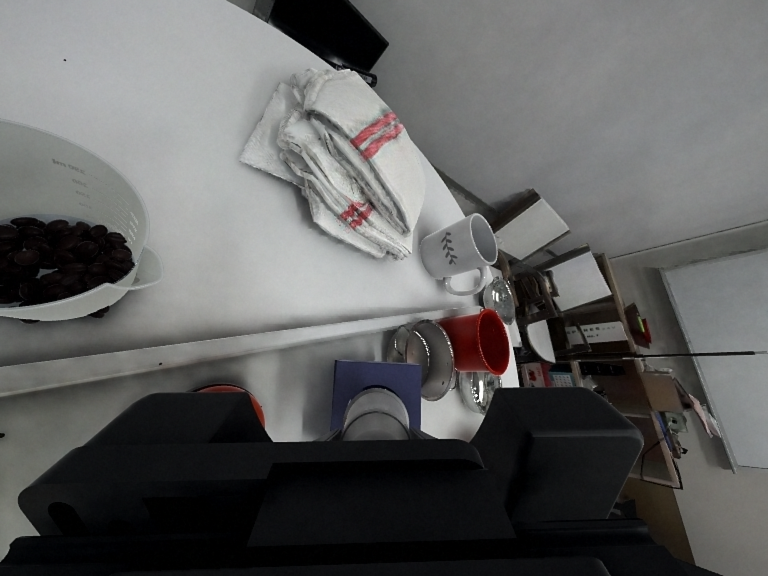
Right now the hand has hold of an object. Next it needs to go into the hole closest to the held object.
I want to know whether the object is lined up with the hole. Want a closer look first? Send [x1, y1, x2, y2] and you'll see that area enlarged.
[300, 370, 430, 500]
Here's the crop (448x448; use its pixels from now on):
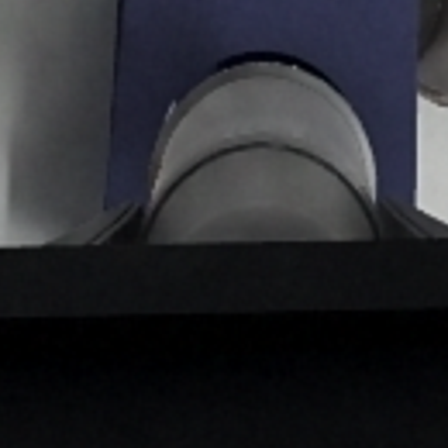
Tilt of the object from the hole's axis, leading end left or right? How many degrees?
right, 0.5°
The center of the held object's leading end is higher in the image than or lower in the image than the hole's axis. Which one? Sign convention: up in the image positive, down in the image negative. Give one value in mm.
3.7
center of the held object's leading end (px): (262, 181)
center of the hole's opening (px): (260, 162)
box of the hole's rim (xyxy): [155, 51, 364, 280]
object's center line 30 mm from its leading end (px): (261, 230)
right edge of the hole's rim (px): (365, 161)
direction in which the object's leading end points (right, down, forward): [-0.03, 0.24, 0.97]
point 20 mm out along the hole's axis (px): (260, 184)
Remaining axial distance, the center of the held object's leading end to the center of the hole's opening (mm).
Can't tell exactly from nearly end-on: roughly 16 to 40 mm. A side view would settle it.
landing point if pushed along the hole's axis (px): (261, 145)
